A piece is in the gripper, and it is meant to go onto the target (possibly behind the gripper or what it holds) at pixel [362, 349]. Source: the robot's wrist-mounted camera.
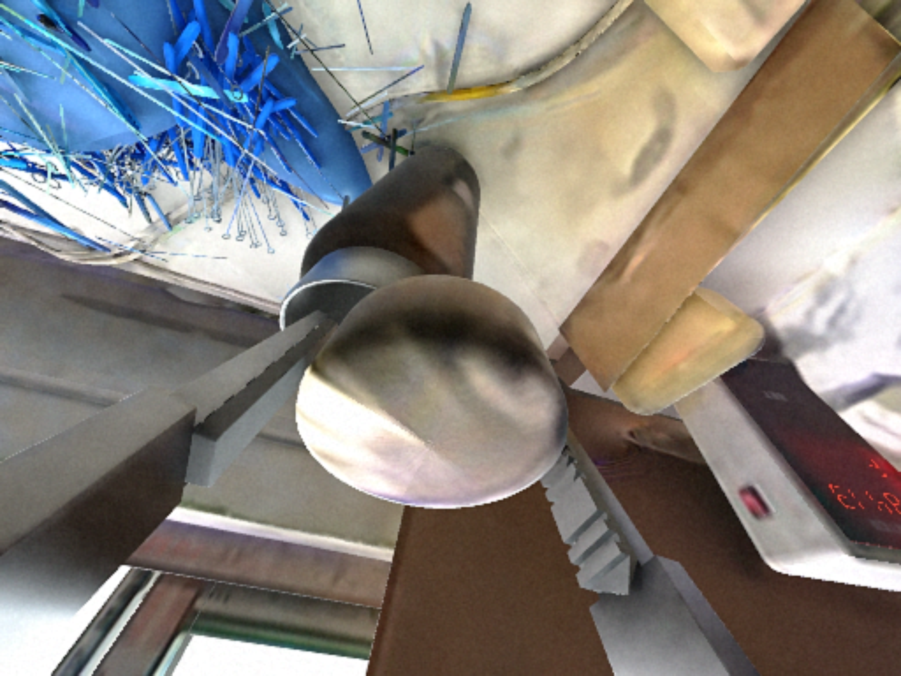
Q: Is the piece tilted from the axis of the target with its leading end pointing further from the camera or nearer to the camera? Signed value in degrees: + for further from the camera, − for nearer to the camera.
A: 10
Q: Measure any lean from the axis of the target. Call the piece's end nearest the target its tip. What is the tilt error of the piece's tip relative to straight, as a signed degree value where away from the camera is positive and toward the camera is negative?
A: +10°
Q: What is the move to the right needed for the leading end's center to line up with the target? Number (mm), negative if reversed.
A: -27.4
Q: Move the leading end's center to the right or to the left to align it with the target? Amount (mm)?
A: 27.4 mm left
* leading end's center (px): (438, 373)
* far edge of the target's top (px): (354, 394)
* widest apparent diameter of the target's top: 175 px
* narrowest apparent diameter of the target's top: 108 px
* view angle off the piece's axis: 41°
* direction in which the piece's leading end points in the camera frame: [0.04, -0.54, 0.84]
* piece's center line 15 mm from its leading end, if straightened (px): (431, 412)
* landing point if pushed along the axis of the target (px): (441, 357)
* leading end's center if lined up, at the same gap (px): (355, 365)
